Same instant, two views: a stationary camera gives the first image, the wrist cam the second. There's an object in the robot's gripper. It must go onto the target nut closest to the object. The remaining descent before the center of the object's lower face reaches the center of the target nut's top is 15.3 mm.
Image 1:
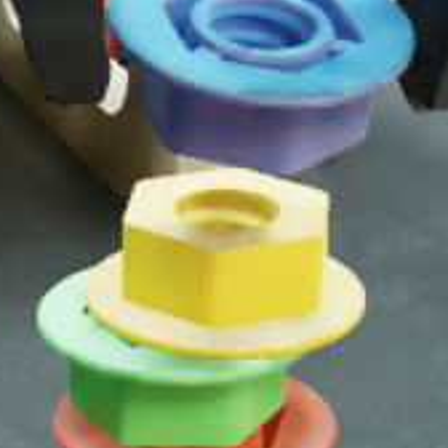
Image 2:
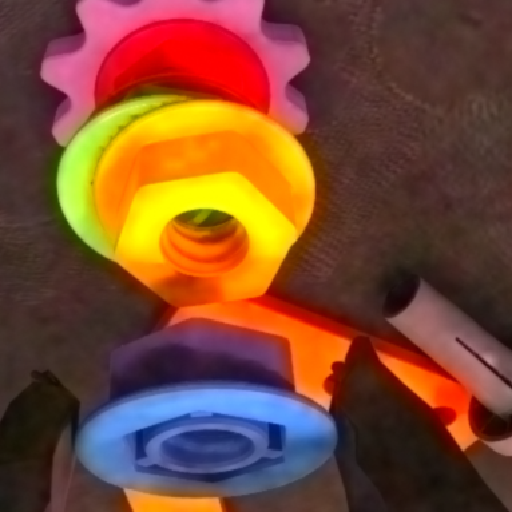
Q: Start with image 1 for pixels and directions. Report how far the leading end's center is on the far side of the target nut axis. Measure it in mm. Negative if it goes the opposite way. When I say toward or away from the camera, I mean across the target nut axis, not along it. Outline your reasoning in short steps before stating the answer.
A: Image 1: leading end at [249, 114], target nut at [227, 206]
Image 2: leading end at [203, 369], target nut at [204, 244]
Let g be the gap along the axis, d the offset away from image 1's camera, and s the offset to the right in image 1
s ≈ 2.3 mm
In image 1 it looks 10.7 mm out along the axis: 0.93 g + 0.37 d = 10.7
In image 2 it looks 17.3 mm out along the axis: 0.65 g - 0.74 d + 0.19 s = 17.3
Solving: g = 15.2 mm, d = -9.4 mm
Final answer: -9.4
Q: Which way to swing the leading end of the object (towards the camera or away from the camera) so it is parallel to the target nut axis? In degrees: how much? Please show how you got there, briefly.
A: If it were straight, the object would be seen about 70° from end-on
It's seen about 60° from end-on
Its tail end leans 70 - 60 = 10° towards the camera, so its leading end points away from the camera
Final answer: towards, 10°
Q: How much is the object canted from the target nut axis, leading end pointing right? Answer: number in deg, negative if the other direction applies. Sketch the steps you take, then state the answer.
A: Leading end at [249, 114]
10 mm back along its center line: [259, 38]
If it were straight, that would be at [252, 31]
The difference has a component of 7.0 px right
At about 8.84 px/mm, that's 7.0 / 8.84 = 0.8 mm
Its tail end leans asin(0.8 / 10) = 5° that way, so its leading end points left
Final answer: -5
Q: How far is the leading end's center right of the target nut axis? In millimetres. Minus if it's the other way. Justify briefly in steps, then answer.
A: Leading end at [249, 114], target nut at [227, 206]
Gap along the axis ≈ 15.3 mm
Pushed straight on, it lands at [245, 237]
Its miss has a component of 19.0 px right
Scale that way ≈ 8.4 px/mm
Offset = 19.0 / 8.4 = 2.3 mm
Final answer: +2.3
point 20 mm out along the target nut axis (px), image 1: [232, 49]
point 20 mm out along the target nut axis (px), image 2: [204, 348]
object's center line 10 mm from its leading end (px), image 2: [205, 435]
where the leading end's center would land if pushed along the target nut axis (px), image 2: [203, 292]
